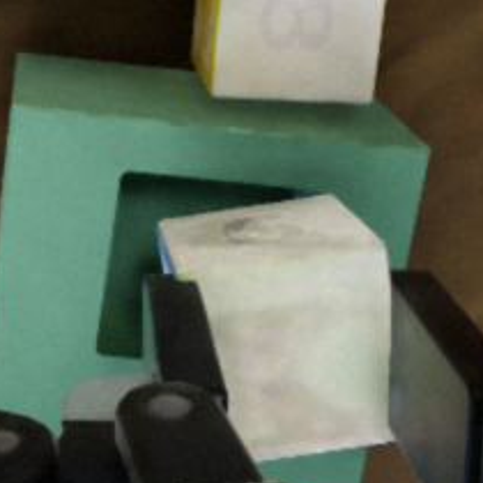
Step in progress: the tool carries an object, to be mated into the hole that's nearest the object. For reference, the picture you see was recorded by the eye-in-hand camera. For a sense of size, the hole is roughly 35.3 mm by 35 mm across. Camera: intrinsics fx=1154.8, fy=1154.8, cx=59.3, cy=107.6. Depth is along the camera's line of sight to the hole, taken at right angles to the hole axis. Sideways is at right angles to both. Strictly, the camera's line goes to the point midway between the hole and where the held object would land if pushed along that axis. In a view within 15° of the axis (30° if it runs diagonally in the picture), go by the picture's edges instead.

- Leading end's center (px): [255, 291]
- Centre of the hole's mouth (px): [206, 274]
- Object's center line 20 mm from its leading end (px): [277, 332]
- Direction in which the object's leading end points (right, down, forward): [0.00, -0.15, 0.99]
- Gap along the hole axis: 9.4 mm
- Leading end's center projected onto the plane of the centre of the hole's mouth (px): [246, 268]
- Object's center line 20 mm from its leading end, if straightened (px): [278, 347]
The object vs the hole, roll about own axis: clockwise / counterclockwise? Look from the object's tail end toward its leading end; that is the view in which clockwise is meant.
Counterclockwise
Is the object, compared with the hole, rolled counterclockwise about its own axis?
Yes
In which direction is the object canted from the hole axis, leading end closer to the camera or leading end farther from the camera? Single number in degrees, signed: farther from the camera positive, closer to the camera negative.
7
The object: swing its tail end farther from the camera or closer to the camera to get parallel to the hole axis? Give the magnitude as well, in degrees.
7° farther
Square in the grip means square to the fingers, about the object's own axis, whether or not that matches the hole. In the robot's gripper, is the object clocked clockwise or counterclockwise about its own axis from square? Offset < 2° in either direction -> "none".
Counterclockwise
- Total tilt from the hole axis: 7°
